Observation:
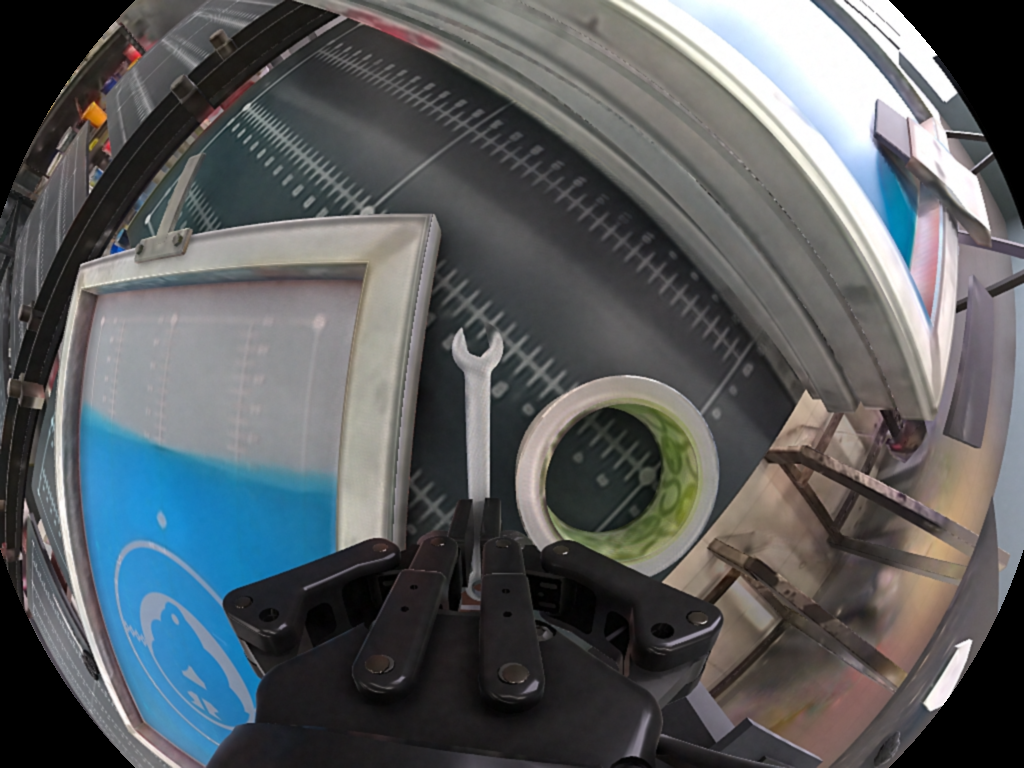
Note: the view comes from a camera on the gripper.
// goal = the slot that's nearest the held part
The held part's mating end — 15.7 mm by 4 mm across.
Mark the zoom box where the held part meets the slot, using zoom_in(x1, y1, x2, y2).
zoom_in(360, 460, 570, 670)
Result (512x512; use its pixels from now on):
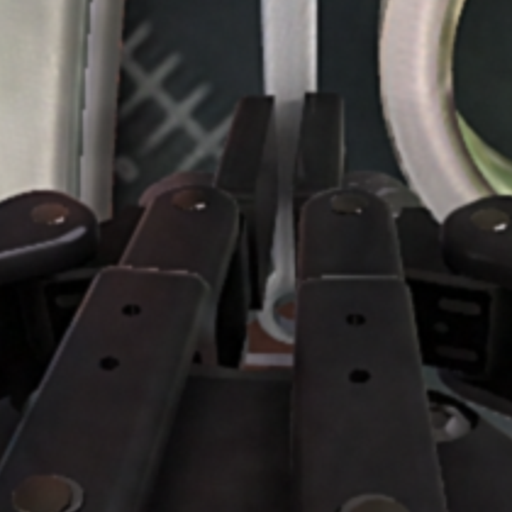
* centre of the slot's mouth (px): (278, 359)
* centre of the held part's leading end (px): (297, 338)
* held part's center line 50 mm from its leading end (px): (290, 119)
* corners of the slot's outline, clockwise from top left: (241, 353), (317, 355), (316, 365), (238, 363)
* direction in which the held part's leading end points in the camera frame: [0.00, 1.00, 0.07]
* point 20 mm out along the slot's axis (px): (274, 278)
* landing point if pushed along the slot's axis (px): (299, 382)

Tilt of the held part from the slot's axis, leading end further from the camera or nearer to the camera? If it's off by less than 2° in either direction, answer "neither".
further

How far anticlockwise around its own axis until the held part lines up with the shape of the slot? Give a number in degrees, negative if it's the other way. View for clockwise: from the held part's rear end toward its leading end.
-3

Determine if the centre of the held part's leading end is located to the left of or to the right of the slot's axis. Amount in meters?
right, 0.0042 m

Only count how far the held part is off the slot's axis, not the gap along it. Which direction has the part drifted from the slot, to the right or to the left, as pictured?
It has drifted to the right.

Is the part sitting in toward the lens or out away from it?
in

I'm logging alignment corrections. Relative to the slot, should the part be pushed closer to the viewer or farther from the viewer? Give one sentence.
It should be pushed farther from the viewer.
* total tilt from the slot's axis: 10°
